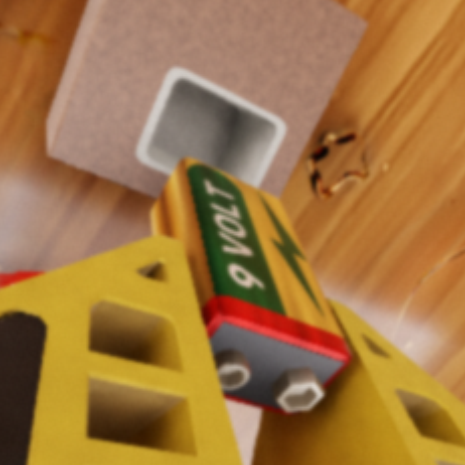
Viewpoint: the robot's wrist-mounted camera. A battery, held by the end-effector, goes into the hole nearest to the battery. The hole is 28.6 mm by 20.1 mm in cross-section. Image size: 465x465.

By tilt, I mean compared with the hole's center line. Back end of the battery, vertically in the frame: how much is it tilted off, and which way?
13°, down
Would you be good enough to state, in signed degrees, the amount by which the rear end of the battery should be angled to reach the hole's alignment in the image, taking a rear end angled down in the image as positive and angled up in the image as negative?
-13°
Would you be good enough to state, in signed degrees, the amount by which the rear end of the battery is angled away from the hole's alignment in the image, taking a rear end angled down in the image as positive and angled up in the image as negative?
+13°
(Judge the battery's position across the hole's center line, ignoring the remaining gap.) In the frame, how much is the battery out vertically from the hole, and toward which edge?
8.7 mm, toward the bottom edge
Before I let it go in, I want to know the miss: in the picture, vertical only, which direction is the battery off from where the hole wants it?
Down
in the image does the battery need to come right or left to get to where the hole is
right
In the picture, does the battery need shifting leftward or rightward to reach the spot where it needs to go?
It needs shifting rightward.
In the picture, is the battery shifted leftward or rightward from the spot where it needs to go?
It's shifted leftward.
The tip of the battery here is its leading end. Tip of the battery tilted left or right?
Right
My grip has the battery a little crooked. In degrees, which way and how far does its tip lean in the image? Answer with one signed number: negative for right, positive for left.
-7°
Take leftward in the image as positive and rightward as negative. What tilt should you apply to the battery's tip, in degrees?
7°
